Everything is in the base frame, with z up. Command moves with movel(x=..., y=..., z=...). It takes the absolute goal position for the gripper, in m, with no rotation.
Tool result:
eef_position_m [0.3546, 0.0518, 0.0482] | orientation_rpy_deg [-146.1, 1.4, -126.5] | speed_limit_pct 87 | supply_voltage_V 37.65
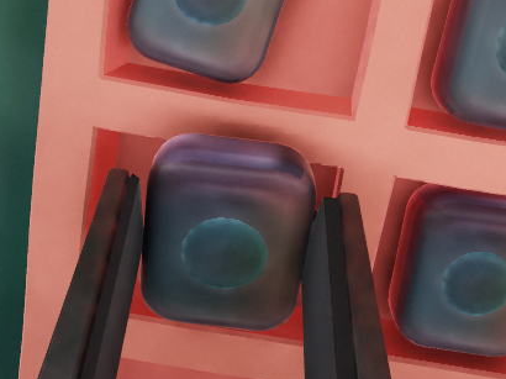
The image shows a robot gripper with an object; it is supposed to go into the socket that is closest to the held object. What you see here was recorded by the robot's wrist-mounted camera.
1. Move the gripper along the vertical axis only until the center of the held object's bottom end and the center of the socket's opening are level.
movel(x=0.3546, y=0.0518, z=0.0373)
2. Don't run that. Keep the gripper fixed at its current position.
movel(x=0.3546, y=0.0518, z=0.0482)
